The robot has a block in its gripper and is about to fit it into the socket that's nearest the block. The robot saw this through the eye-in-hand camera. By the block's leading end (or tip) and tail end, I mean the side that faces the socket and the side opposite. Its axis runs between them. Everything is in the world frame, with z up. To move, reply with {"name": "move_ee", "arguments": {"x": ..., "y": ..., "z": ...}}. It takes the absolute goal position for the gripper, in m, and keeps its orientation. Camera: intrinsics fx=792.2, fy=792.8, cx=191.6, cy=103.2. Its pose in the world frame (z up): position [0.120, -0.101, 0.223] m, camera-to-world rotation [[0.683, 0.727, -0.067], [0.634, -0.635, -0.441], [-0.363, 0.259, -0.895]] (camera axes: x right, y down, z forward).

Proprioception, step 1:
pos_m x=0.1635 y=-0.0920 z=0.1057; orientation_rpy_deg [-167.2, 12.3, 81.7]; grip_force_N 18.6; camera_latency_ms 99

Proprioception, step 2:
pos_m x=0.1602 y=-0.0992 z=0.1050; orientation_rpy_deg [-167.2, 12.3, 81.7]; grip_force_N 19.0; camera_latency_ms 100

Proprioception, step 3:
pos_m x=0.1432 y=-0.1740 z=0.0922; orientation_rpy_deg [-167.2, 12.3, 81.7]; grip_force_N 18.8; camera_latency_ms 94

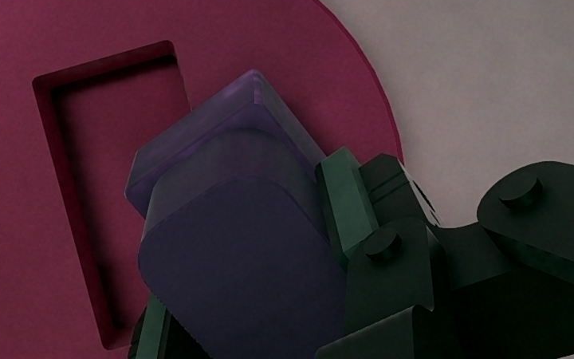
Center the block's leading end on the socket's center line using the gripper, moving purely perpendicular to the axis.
{"name": "move_ee", "arguments": {"x": 0.1171, "y": -0.1910, "z": 0.1017}}
